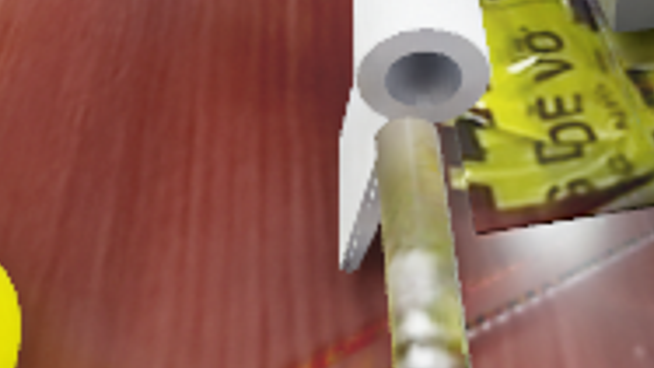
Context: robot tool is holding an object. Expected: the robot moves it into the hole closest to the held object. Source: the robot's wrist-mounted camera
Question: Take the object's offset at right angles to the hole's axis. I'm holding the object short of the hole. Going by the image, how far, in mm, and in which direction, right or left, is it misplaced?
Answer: 3 mm, left

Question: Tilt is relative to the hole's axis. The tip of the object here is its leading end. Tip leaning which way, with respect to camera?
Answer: Toward the camera.

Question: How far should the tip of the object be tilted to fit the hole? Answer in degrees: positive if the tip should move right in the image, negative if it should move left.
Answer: +2°

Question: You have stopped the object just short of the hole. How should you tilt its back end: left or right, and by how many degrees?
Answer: Left, 2°

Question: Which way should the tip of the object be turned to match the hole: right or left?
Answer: Right
